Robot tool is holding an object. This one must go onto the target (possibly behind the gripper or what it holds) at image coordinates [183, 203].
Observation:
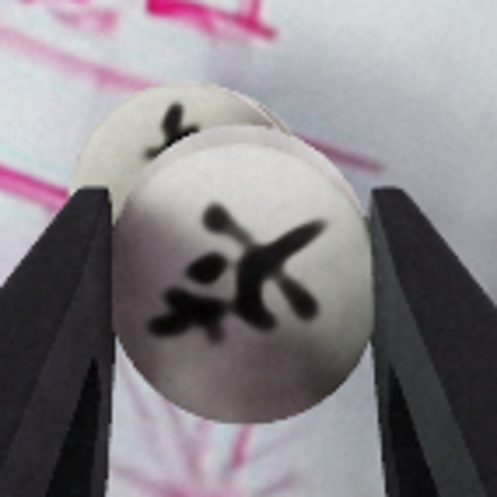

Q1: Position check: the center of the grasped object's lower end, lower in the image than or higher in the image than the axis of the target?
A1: lower
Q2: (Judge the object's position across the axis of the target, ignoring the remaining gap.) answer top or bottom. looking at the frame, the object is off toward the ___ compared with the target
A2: bottom
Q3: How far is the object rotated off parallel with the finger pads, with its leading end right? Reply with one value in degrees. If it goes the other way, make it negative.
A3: 0.1
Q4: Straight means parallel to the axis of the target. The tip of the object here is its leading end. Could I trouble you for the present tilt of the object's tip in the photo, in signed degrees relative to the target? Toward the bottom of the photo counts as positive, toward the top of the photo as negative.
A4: -10.3°
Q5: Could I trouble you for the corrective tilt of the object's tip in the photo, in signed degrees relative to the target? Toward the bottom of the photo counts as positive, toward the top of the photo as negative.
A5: +10.3°
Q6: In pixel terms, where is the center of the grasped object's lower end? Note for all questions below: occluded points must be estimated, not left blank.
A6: (242, 251)
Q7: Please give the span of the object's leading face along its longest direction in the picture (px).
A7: 261
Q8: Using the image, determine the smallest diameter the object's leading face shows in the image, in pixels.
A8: 250
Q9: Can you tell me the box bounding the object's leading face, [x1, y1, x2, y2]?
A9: [116, 122, 369, 381]
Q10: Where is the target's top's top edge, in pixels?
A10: (183, 81)
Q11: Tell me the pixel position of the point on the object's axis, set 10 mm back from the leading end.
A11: (241, 283)
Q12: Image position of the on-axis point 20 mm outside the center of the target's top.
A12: (163, 219)
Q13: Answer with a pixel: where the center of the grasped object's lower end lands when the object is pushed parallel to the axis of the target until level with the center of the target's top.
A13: (244, 245)
